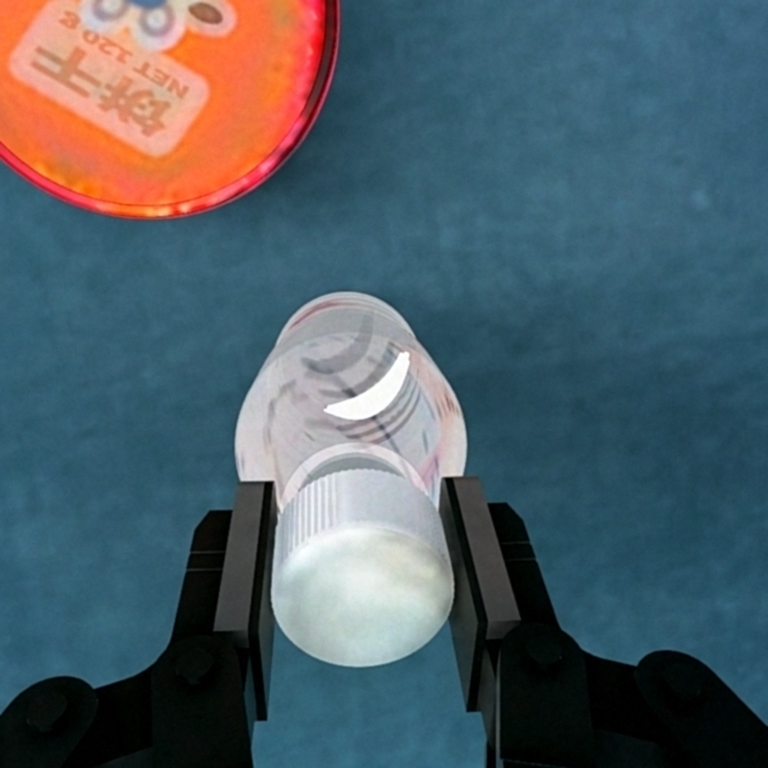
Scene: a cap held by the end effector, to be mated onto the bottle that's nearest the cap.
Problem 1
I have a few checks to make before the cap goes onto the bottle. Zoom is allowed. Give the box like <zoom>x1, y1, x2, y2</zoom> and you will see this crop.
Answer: <zoom>210, 380, 510, 680</zoom>
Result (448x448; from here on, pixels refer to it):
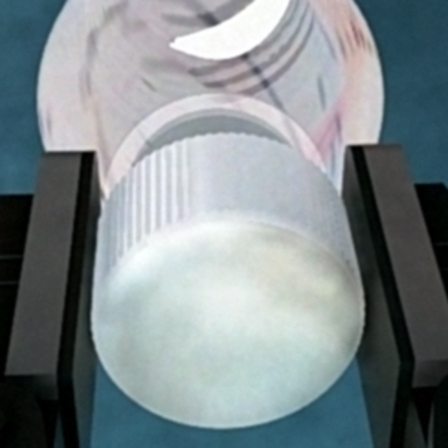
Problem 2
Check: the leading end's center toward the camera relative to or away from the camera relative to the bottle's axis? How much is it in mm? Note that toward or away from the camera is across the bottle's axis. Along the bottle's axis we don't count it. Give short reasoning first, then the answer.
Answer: Leading end at (223, 238), bottle at (217, 203)
Gap along the axis ≈ 12.6 mm
Pushed straight on, it lands at (220, 202)
Its miss has a component of 0.8 px toward the camera
Scale that way ≈ 6.69 px/mm
Offset = 0.8 / 6.69 = 0.1 mm
Final answer: 0.1 mm toward
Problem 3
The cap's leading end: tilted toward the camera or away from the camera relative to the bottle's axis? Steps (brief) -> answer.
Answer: Leading end at (223, 238)
10 mm back along its center line: (226, 288)
If it were straight, that would be at (225, 270)
The difference has a component of 18.3 px away from the camera
At about 7.61 px/mm, that's 18.3 / 7.61 = 2.4 mm
Its rear end leans asin(2.4 / 10) = 14° that way, so its leading end points toward the camera
Final answer: toward
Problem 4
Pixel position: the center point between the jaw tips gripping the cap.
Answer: (223, 231)
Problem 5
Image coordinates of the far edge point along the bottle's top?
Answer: (223, 309)
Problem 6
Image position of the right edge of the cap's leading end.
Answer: (348, 229)
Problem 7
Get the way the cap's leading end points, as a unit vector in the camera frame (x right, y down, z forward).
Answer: [-0.07, -0.43, 0.90]
